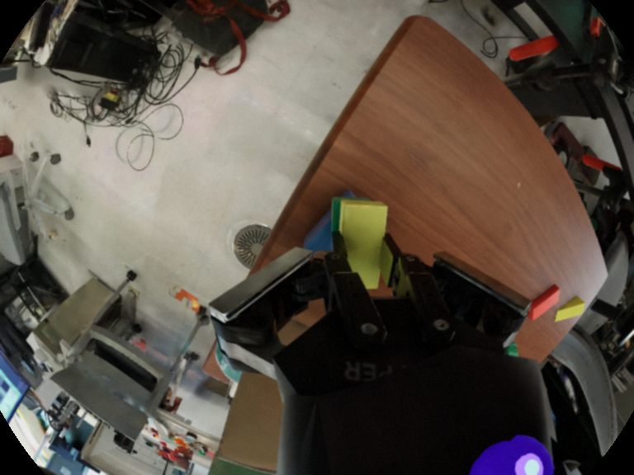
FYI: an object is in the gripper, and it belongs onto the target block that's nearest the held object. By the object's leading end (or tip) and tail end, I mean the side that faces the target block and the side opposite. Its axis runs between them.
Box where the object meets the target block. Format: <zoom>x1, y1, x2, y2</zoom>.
<zoom>300, 140, 440, 280</zoom>
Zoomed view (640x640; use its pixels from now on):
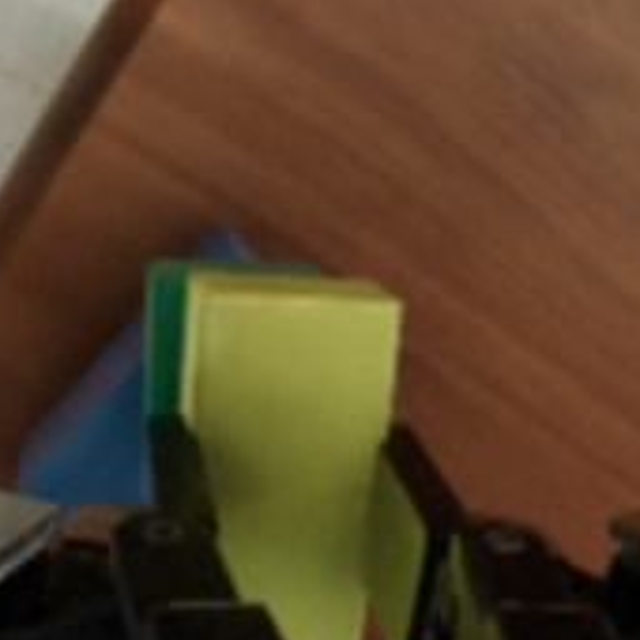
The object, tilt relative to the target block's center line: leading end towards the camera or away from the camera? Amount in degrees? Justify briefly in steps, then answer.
If it were straight, the object would be seen about 25° from end-on
It's seen about 22° from end-on
Its tail end leans 25 - 22 = 3° towards the camera, so its leading end points away from the camera
Answer: 3° away
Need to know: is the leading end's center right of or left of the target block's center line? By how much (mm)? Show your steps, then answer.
Leading end at (268, 464), target block at (234, 463)
Gap along the axis ≈ 5.6 mm
Pushed straight on, it lands at (263, 451)
Its miss has a component of 31.7 px right
Scale that way ≈ 6.19 px/mm
Offset = 31.7 / 6.19 = 5.1 mm
Answer: 5.1 mm right
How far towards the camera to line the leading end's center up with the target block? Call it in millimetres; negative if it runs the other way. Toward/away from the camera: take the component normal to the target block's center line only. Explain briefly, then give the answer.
Leading end at (268, 464), target block at (234, 463)
Gap along the axis ≈ 5.6 mm
Pushed straight on, it lands at (263, 451)
Its miss has a component of 3.3 px towards the camera
Scale that way ≈ 5.66 px/mm
Offset = 3.3 / 5.66 = 0.6 mm
Answer: -0.6
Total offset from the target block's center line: 5.2 mm
